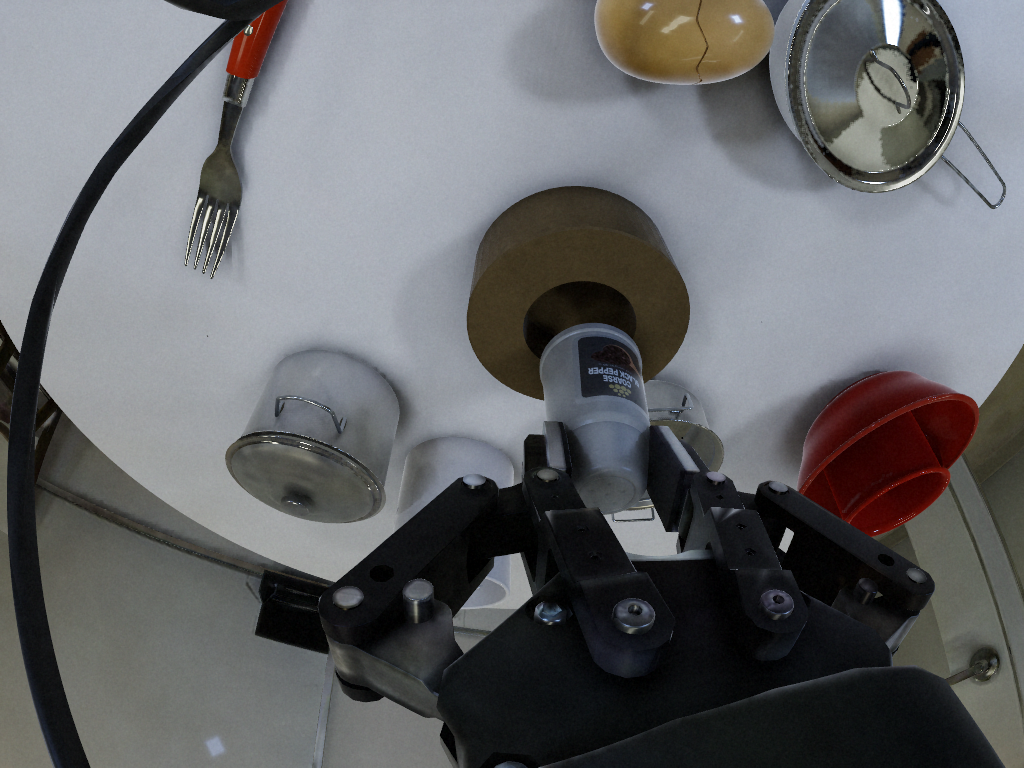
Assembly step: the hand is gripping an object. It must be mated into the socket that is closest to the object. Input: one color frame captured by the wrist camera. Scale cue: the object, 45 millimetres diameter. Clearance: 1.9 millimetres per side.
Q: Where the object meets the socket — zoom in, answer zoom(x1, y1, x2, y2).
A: zoom(440, 200, 770, 530)
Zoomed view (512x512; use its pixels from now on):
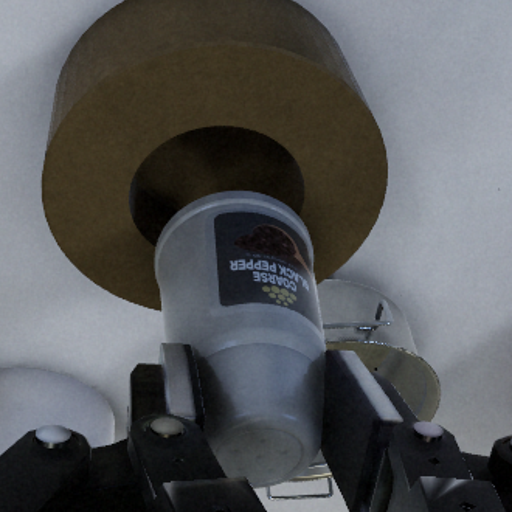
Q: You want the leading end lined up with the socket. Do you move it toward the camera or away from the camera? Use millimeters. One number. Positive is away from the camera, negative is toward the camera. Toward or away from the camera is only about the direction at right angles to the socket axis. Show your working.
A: Leading end at [233, 255], socket at [217, 199]
Gap along the axis ≈ 5.2 mm
Pushed straight in, it lands at [231, 243]
Its miss has a component of 44.9 px away from the camera
Scale that way ≈ 2.66 px/mm
Offset = 44.9 / 2.66 = 16.9 mm
Answer: -16.9
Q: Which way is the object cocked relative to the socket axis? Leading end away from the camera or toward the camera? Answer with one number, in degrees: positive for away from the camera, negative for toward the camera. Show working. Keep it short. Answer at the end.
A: If it were straight, the object would be seen about 44° from end-on
It's seen about 37° from end-on
Its rear end leans 44 - 37 = 7° toward the camera, so its leading end points away from the camera
Answer: 7
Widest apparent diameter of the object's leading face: 156 px
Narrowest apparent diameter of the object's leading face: 125 px
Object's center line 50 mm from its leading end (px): [250, 383]
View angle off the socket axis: 40 degrees
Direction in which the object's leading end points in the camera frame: [0.05, -0.63, 0.78]
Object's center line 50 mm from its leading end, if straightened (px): [252, 400]
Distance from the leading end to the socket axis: 17.0 mm
